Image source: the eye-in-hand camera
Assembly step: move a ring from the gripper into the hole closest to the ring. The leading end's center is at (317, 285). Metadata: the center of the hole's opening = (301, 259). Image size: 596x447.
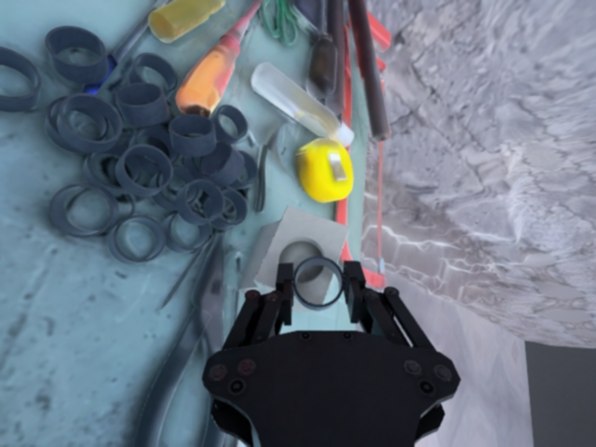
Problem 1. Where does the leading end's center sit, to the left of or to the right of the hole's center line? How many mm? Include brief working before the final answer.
Leading end at (317, 285), hole at (301, 259)
Gap along the axis ≈ 12.1 mm
Pushed straight in, it lands at (316, 289)
Its miss has a component of 14.9 px right
Scale that way ≈ 1.5 px/mm
Offset = 14.9 / 1.5 = 9.9 mm
So: Right, 9.9 mm

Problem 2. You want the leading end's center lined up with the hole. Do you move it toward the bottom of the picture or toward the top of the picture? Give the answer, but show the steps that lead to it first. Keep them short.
Leading end at (317, 285), hole at (301, 259)
Gap along the axis ≈ 12.1 mm
Pushed straight in, it lands at (316, 289)
Its miss has a component of 30.6 px toward the bottom of the picture
Scale that way ≈ 1.48 px/mm
Offset = 30.6 / 1.48 = 20.7 mm
So: Up
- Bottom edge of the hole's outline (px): (301, 282)
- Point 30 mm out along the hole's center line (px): (301, 244)
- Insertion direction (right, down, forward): [0.01, 0.39, 0.92]
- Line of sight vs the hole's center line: 16°
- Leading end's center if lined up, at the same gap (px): (301, 253)
